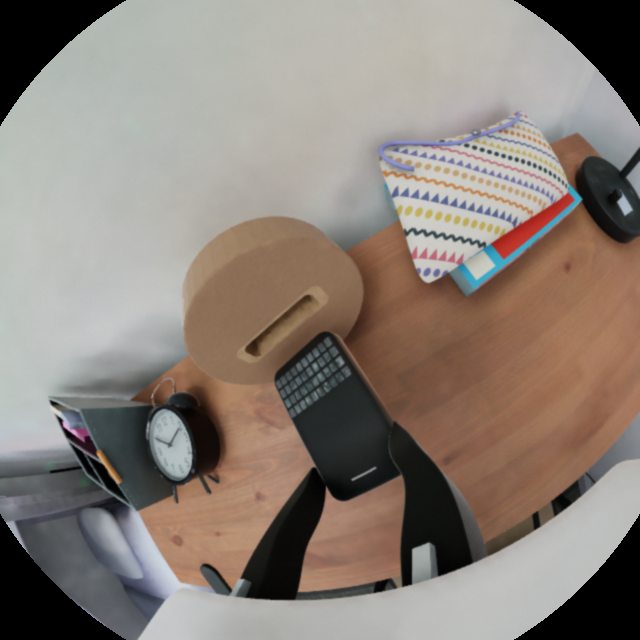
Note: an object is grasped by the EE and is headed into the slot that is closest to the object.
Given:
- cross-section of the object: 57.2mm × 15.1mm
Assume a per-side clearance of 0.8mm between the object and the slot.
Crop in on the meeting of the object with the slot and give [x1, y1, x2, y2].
[200, 240, 470, 510]
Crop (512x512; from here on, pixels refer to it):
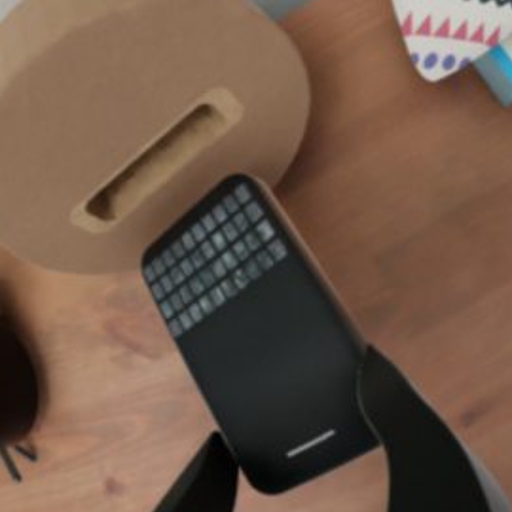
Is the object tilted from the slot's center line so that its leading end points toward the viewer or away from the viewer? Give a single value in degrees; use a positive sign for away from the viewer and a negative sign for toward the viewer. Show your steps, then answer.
If it were straight, the object would be seen about 55° from end-on
It's seen about 64° from end-on
Its tail end leans 64 - 55 = 9° away from the viewer, so its leading end points toward the viewer
So: -9
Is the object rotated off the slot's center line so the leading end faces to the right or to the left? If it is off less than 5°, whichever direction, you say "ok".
ok
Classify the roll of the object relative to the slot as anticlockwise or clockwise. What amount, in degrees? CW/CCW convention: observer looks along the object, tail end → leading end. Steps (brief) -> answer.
Across its leading end, its midline runs from [149, 253] to [240, 171]
Matched to the slot, that would run from [142, 251] to [245, 174]
So it's rolled about 10° anticlockwise
So: Anticlockwise, 10°
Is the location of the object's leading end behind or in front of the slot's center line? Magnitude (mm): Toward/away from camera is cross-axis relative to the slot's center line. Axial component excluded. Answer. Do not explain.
Behind, 19.9 mm
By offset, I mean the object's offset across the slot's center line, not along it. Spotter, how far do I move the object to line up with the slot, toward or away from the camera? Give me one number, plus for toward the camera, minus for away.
+19.9 mm
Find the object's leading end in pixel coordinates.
[192, 215]
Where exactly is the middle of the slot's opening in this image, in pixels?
[154, 166]
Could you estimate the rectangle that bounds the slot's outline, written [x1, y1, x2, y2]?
[85, 104, 225, 221]
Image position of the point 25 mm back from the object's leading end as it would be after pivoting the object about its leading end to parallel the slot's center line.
[221, 268]
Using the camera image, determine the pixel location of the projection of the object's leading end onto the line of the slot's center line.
[166, 189]
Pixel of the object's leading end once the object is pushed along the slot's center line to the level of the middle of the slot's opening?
[180, 192]
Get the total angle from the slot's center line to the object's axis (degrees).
8°
